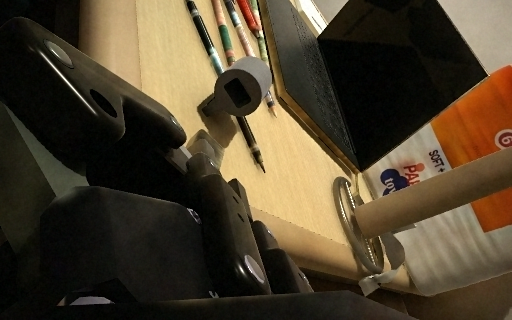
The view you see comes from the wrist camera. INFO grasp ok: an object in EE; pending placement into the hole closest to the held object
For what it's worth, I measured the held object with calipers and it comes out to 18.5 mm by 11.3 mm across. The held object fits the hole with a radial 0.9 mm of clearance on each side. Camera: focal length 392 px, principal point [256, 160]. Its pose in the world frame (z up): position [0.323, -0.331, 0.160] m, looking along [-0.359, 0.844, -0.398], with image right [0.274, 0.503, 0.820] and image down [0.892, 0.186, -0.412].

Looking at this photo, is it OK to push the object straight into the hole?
Not yet. Swing the object's tail end 10 degrees left and 3 degrees toward the bottom of the picture, pivoting on its leading end. Roll it 11 degrees clockwise, as seen from its tail end. Move the object 3 mm left and 5 mm toward the top of the picture. Then slide it straight in.
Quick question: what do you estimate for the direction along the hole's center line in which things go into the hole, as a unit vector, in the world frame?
[-0.65, 0.76, 0.00]
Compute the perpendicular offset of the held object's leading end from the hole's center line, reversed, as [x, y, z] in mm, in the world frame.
[-4.8, -4.0, 0.3]
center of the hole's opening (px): [237, 93]
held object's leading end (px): [207, 144]
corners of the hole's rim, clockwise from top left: [222, 85], [237, 76], [252, 100], [237, 109]
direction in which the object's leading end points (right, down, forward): [0.03, -0.39, 0.92]
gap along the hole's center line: 80 mm
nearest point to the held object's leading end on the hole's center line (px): [201, 135]
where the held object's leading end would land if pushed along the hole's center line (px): [241, 100]
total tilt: 11 degrees
